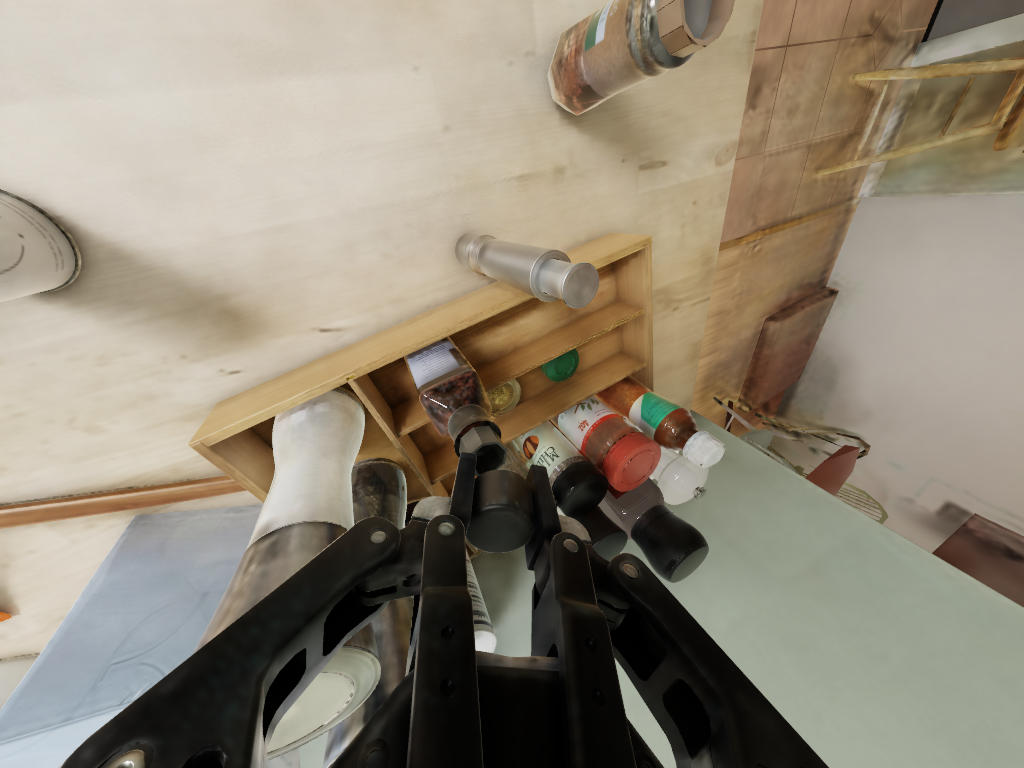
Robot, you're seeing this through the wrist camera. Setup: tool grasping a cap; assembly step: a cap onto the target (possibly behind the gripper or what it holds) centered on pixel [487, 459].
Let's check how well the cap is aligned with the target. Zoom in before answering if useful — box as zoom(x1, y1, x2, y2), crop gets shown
zoom(400, 400, 540, 540)
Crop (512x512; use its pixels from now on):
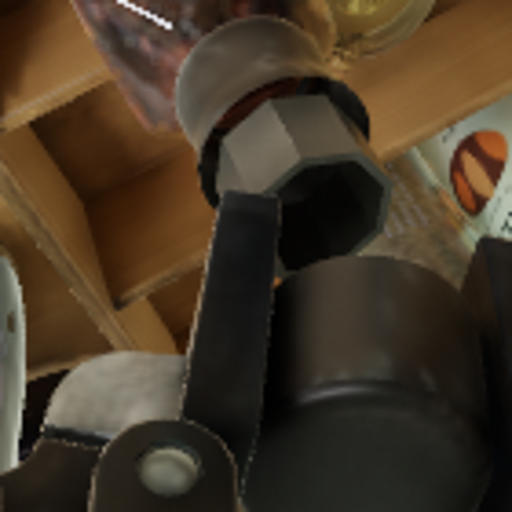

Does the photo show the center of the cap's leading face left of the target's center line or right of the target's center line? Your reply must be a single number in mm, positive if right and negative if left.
-2.6

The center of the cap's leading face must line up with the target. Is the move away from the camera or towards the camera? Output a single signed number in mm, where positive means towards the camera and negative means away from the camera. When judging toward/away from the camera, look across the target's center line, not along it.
-4.2

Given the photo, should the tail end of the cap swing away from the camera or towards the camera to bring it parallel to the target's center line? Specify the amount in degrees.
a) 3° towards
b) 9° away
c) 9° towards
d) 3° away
b

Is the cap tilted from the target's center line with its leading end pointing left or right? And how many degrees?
right, 21°

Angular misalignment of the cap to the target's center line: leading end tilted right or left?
right
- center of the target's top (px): [320, 216]
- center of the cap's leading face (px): [363, 341]
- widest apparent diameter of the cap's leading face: 229 px
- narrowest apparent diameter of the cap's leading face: 166 px
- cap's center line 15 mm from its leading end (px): [363, 453]
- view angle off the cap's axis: 47°
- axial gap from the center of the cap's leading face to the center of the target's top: 24.8 mm
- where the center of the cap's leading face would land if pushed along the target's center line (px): [293, 207]
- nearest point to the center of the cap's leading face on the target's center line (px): [393, 349]
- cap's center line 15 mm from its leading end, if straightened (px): [417, 444]
